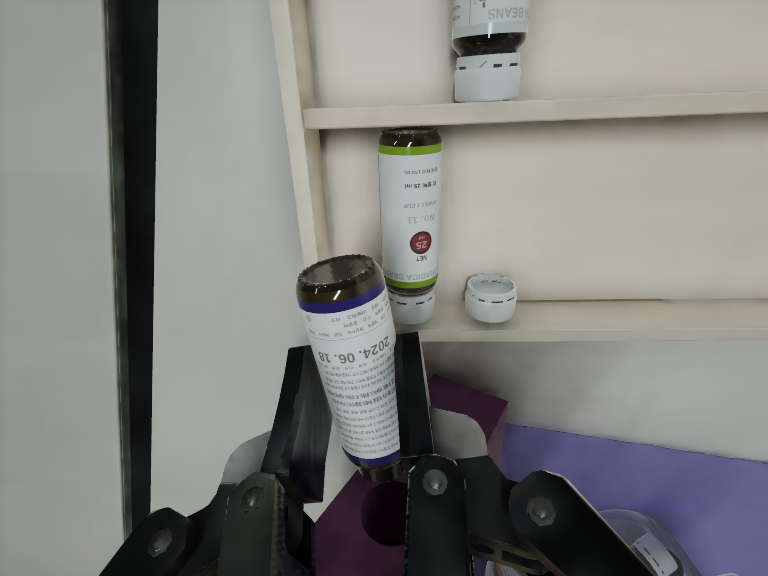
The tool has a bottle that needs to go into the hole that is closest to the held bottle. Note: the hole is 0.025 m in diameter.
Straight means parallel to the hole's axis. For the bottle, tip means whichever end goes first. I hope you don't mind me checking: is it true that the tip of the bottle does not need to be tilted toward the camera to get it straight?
Yes

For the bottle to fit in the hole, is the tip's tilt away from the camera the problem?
No

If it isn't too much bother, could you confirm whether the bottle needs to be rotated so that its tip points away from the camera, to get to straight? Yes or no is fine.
Yes

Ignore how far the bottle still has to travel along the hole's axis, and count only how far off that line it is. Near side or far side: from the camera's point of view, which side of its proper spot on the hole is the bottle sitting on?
Near side

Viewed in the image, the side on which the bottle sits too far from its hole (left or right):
Left

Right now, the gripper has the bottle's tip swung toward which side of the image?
Right

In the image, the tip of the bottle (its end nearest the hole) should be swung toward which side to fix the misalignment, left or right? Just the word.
left
